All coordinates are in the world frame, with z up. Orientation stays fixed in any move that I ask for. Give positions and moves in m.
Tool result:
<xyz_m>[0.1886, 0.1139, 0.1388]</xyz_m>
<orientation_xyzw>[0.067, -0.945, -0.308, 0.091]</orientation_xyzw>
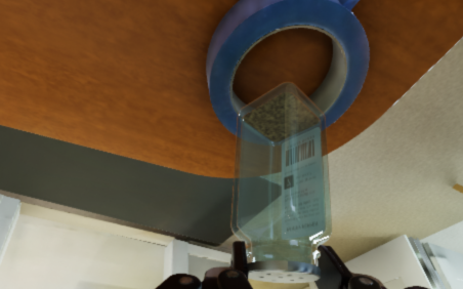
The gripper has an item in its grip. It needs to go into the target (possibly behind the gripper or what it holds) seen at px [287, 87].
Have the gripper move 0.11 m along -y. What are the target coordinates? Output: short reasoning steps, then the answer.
Now at [0.1886, 0.1139, 0.1388]
Move by [0.0000, -0.1100, 0.0000]
x: 0.1886 + 0.0000 = 0.1886
y: 0.1139 - 0.1100 = 0.0039
z: 0.1388 + 0.0000 = 0.1388
Final answer: [0.1886, 0.0039, 0.1388]
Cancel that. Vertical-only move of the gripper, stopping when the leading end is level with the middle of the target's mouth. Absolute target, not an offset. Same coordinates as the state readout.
[0.1886, 0.1139, 0.1122]
